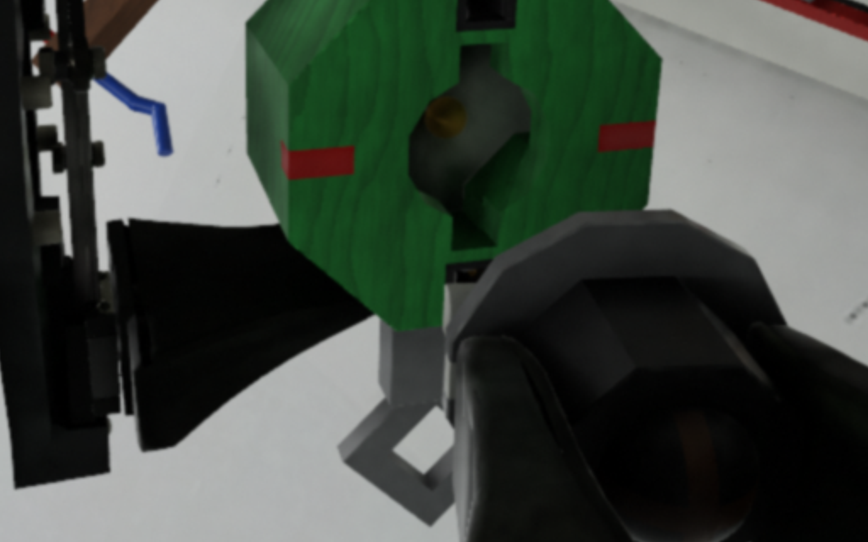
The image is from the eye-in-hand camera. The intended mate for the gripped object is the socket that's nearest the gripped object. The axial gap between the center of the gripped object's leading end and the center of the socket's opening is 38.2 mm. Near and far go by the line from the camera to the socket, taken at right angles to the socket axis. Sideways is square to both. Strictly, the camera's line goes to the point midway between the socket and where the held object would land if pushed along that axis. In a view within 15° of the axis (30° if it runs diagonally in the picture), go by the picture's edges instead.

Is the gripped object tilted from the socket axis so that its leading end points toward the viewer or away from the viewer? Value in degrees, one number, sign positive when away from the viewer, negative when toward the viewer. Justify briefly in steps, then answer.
If it were straight, the gripped object would be seen about 41° from end-on
It's seen about 38° from end-on
Its back end leans 41 - 38 = 3° toward the viewer, so its leading end points away from the viewer
Answer: 3

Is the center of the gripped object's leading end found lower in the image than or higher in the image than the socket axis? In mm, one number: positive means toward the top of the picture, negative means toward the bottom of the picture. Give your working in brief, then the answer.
Leading end at [572, 296], socket at [478, 149]
Gap along the axis ≈ 38.2 mm
Pushed straight in, it lands at [462, 182]
Its miss has a component of 34.6 px toward the bottom of the picture
Scale that way ≈ 5.91 px/mm
Offset = 34.6 / 5.91 = 5.9 mm
Answer: -5.9

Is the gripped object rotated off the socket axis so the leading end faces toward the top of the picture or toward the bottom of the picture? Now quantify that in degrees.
up, 9°
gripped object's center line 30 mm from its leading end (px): [668, 461]
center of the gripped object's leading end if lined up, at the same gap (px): [594, 256]
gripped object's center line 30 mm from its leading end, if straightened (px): [713, 444]
